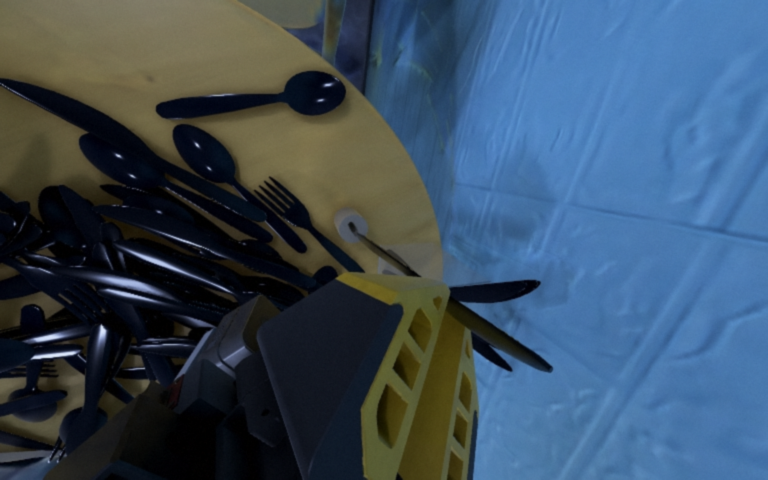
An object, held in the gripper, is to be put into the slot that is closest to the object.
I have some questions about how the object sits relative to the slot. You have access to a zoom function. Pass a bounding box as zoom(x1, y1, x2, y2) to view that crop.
zoom(310, 180, 410, 280)
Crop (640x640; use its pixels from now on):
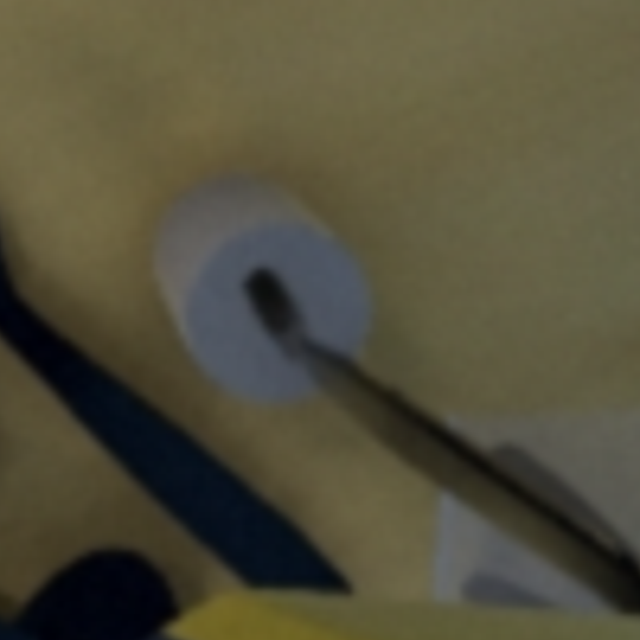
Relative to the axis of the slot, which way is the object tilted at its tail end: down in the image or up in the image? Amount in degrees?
4 deg up
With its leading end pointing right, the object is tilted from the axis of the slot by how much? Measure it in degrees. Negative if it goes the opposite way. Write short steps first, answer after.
Leading end at (312, 363)
50 mm back along its center line: (456, 470)
If it were straight, that would be at (413, 507)
The difference has a component of 44.9 px right
At about 8.97 px/mm, that's 44.9 / 8.97 = 5.0 mm
Its tail end leans asin(5.0 / 50) = 6° that way, so its leading end points left
=> -6
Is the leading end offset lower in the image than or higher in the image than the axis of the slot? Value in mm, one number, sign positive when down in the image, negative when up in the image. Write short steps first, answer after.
Leading end at (312, 363), slot at (279, 315)
Gap along the axis ≈ 12.7 mm
Pushed straight in, it lands at (293, 335)
Its miss has a component of 21.7 px down in the image
Scale that way ≈ 6.6 px/mm
Offset = 21.7 / 6.6 = 3.3 mm
=> 3.3
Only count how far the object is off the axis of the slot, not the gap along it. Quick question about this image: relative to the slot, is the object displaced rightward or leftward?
It's displaced rightward.
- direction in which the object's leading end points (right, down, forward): [-0.41, -0.24, 0.88]
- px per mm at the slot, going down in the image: 6.6
